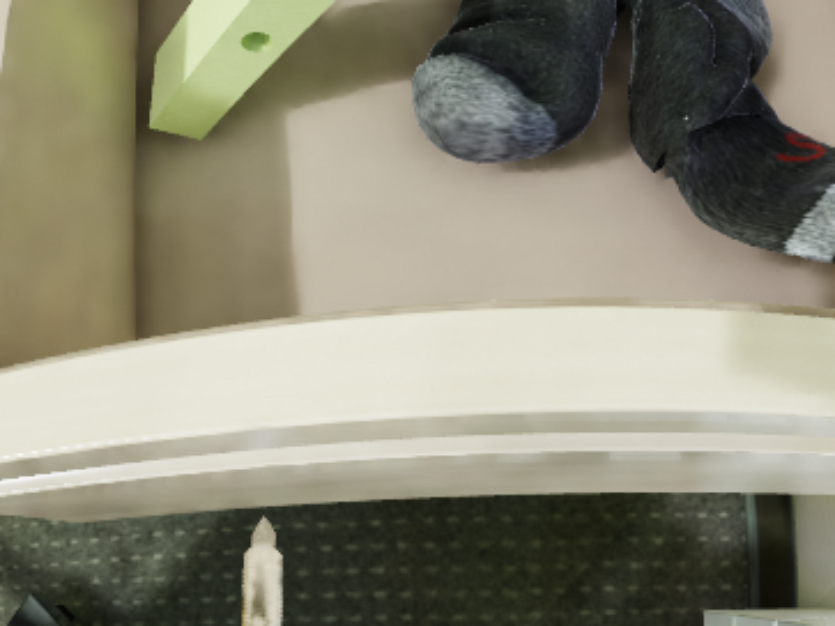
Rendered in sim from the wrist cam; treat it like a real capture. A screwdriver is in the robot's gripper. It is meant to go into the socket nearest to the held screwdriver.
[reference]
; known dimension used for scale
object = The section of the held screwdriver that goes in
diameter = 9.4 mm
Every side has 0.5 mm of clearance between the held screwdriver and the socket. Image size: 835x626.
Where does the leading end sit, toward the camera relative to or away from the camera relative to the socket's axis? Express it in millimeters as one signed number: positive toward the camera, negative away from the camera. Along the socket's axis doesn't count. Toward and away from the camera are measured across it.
0
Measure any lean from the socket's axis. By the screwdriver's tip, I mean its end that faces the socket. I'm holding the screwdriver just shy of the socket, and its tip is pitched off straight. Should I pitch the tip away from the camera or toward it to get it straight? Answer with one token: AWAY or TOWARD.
TOWARD
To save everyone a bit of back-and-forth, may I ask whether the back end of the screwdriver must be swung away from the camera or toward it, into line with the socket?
Away
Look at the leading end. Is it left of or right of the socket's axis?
right
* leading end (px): [263, 518]
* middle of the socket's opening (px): [257, 42]
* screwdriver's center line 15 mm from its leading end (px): [262, 569]
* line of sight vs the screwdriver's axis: 56°
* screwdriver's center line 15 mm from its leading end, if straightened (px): [262, 576]
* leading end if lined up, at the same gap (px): [244, 517]
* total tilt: 29°
